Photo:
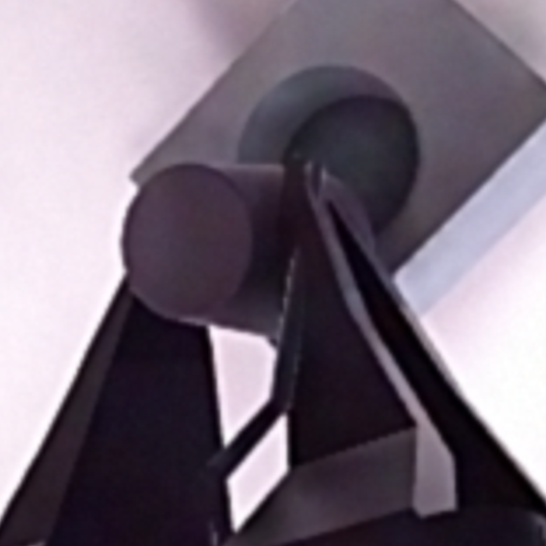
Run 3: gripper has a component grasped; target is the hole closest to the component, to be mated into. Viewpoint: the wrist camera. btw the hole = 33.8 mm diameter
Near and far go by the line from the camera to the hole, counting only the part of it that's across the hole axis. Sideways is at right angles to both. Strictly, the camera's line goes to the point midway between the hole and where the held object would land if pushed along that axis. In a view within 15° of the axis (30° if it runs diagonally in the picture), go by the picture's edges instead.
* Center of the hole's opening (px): [324, 157]
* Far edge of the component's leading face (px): [223, 218]
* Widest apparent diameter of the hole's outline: 193 px
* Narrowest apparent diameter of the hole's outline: 178 px
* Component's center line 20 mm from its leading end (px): [234, 247]
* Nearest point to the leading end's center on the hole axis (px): [314, 150]
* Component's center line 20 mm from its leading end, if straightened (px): [245, 238]
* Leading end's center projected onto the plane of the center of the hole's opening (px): [303, 257]
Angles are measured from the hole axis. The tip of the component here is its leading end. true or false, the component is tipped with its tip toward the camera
true
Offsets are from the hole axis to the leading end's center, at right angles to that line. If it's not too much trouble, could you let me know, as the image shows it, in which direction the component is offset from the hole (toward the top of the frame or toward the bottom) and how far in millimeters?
Toward the bottom of the frame, 17.3 mm
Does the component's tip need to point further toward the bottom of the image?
Yes
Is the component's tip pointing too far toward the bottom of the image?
No
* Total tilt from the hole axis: 6.0°
